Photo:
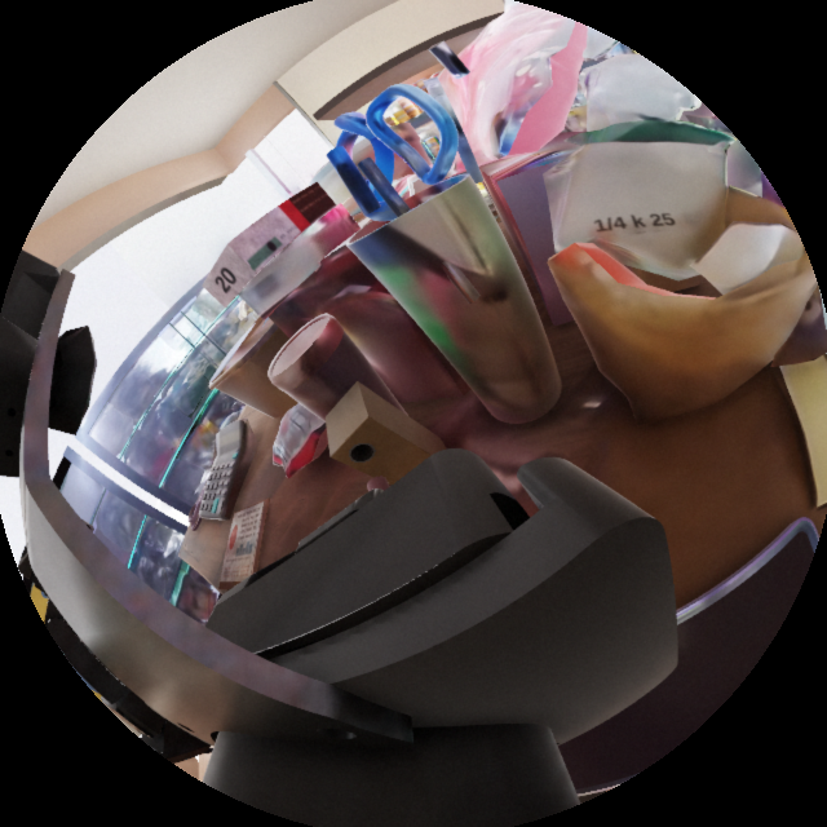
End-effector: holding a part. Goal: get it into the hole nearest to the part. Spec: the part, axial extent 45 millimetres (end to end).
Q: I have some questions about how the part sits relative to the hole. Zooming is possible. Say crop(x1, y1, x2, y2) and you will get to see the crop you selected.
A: crop(280, 400, 410, 530)
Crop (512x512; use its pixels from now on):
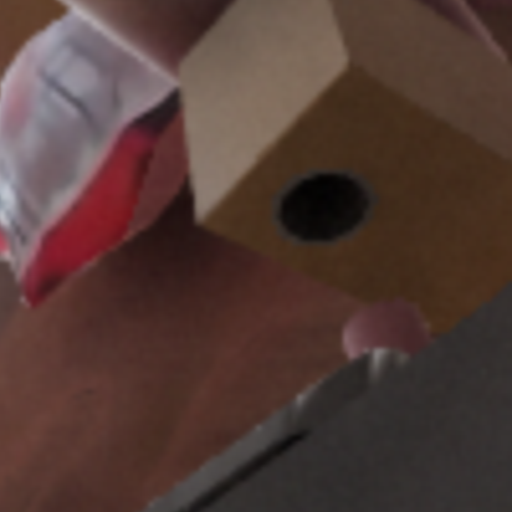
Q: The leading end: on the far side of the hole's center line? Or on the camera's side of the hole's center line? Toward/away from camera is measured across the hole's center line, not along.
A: far side
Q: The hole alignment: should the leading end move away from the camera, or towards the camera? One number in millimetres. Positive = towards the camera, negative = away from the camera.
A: 4
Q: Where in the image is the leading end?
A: [381, 327]
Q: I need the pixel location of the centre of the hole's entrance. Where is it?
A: [323, 208]
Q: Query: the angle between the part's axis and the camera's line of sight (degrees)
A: 55°
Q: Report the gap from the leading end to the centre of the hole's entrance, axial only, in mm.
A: 18 mm
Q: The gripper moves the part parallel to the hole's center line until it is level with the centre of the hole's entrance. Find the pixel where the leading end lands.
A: [351, 225]
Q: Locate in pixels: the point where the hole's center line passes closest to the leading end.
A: [351, 311]
